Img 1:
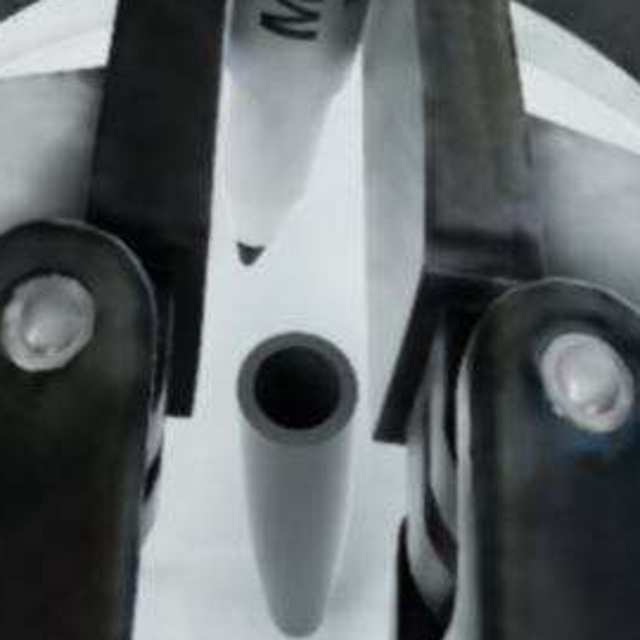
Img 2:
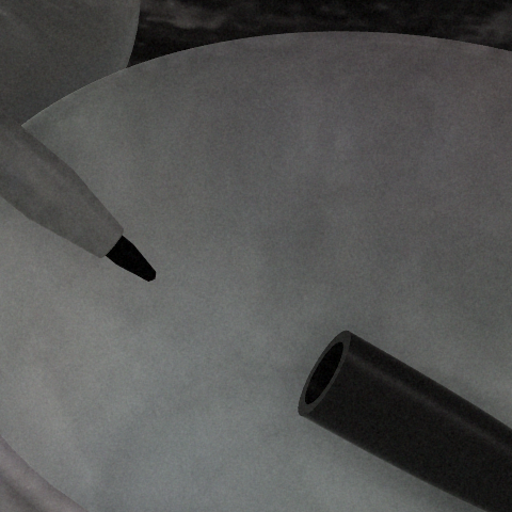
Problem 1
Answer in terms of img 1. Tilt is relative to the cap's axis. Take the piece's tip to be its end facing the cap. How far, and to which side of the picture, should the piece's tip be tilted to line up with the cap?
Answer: 6° to the right

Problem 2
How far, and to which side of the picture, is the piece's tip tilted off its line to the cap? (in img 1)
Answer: 6° to the left

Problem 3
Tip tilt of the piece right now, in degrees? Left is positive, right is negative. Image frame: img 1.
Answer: +6°

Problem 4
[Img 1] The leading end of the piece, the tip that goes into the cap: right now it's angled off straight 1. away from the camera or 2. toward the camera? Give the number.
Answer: 1

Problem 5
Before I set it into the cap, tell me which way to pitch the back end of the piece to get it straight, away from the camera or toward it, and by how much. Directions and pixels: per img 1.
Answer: Away from the camera by 7°

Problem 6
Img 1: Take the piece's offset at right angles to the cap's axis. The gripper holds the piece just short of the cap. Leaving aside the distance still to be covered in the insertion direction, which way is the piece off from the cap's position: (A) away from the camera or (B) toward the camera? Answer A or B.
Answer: B

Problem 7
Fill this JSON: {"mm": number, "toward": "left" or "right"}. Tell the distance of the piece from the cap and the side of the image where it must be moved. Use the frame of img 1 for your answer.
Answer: {"mm": 4.8, "toward": "right"}
